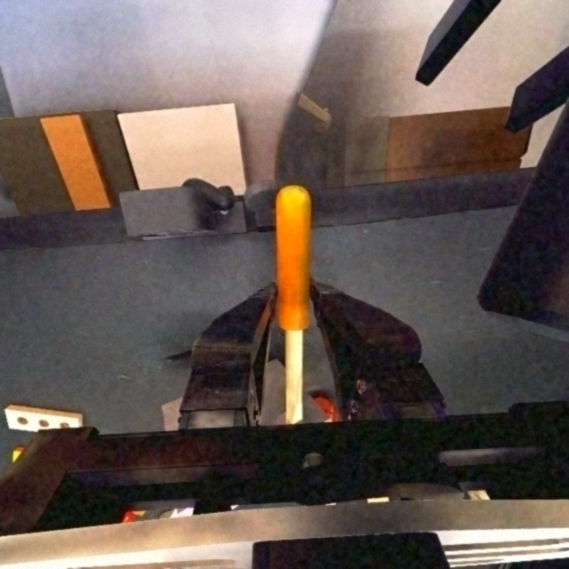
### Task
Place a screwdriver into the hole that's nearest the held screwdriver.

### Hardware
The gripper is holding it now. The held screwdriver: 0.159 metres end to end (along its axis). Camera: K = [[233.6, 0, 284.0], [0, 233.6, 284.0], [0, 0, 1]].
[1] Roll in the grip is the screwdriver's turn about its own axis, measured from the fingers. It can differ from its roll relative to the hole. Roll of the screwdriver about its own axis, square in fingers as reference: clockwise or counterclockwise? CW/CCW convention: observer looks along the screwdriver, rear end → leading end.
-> counterclockwise

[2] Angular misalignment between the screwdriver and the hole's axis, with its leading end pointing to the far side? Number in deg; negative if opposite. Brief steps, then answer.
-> If it were straight, the screwdriver would be seen about 38° from end-on
It's seen about 45° from end-on
Its rear end leans 45 - 38 = 7° to the far side, so its leading end points to the near side
Answer: -7

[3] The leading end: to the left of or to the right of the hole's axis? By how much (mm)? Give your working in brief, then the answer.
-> Leading end at (294, 421), hole at (287, 419)
Gap along the axis ≈ 1.1 mm
Pushed straight in, it lands at (294, 422)
Its miss has a component of 7.3 px right
Scale that way ≈ 1.37 px/mm
Offset = 7.3 / 1.37 = 5.3 mm
Answer: right, 5.3 mm

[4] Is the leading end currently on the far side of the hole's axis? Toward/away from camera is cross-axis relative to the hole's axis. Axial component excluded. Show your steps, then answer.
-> Leading end at (294, 421), hole at (287, 419)
Gap along the axis ≈ 1.1 mm
Pushed straight in, it lands at (294, 422)
Its miss has a component of 3.8 px to the near side
Scale that way ≈ 1.24 px/mm
Offset = 3.8 / 1.24 = 3.1 mm
Answer: no
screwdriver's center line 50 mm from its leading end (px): (294, 360)
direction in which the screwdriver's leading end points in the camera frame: [0.01, 0.97, 0.25]
